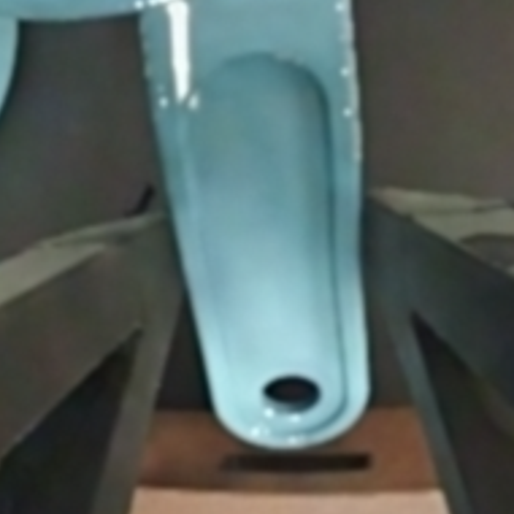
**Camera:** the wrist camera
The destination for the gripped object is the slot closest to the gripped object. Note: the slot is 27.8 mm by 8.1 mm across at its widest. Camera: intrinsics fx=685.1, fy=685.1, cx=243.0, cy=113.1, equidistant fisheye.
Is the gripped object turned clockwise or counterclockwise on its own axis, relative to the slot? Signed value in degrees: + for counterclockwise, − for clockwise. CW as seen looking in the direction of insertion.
8.5

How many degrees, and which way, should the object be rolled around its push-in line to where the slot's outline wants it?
8.5° clockwise.

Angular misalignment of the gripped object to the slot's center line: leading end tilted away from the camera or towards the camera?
away

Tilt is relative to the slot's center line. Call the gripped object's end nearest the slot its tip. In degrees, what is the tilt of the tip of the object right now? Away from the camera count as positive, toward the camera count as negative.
+28.8°

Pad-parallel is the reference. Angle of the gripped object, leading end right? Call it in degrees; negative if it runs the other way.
-0.6

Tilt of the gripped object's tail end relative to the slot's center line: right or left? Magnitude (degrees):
left, 0.8°

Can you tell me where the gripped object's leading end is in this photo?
(293, 435)

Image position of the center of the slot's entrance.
(295, 463)

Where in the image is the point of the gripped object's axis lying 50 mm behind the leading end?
(273, 221)

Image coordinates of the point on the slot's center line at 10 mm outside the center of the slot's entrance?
(292, 417)

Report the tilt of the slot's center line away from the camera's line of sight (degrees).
63.9°

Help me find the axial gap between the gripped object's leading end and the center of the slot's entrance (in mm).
7.0 mm

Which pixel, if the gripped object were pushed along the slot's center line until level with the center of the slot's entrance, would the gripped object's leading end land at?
(295, 467)

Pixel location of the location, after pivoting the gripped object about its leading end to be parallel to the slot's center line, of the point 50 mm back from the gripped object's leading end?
(274, 173)

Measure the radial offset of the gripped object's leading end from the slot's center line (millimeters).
1.7 mm
